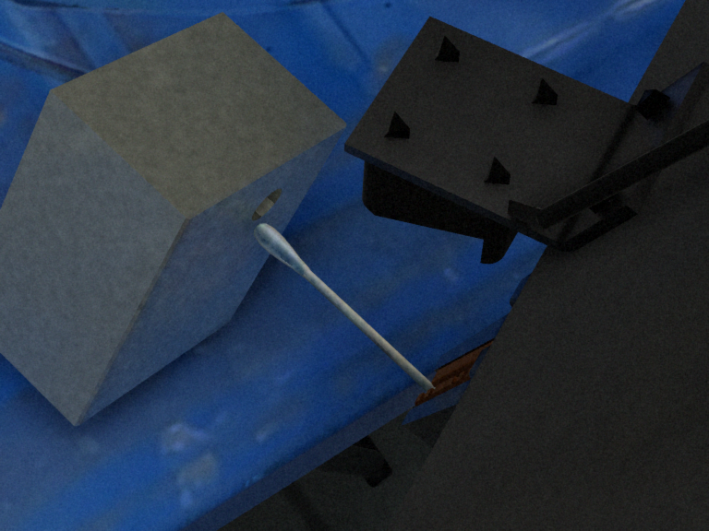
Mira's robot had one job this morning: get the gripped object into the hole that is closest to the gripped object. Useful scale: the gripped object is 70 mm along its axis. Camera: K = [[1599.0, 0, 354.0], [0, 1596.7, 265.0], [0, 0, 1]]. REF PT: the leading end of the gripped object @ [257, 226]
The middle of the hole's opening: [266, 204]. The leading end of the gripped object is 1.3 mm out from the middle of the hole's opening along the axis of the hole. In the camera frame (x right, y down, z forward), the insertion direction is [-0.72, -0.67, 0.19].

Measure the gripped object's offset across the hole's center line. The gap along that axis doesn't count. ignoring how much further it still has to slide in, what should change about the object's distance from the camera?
make it closer
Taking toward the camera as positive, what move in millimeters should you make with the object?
1.9 mm
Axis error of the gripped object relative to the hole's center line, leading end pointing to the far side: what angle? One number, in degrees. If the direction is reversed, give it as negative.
+7
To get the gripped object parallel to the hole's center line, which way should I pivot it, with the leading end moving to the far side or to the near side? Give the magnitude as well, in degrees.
Near side, 7 degrees
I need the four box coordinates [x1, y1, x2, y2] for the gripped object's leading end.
[250, 219, 263, 234]
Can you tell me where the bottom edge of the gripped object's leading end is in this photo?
[250, 233]
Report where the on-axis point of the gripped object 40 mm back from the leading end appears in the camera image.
[392, 352]
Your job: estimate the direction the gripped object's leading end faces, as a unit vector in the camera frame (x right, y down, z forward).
[-0.70, -0.64, 0.31]
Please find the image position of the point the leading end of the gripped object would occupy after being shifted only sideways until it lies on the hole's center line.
[271, 208]
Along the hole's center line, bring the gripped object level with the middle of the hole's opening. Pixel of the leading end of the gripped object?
[252, 222]
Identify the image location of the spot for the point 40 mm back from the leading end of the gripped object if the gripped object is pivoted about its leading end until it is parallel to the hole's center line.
[395, 356]
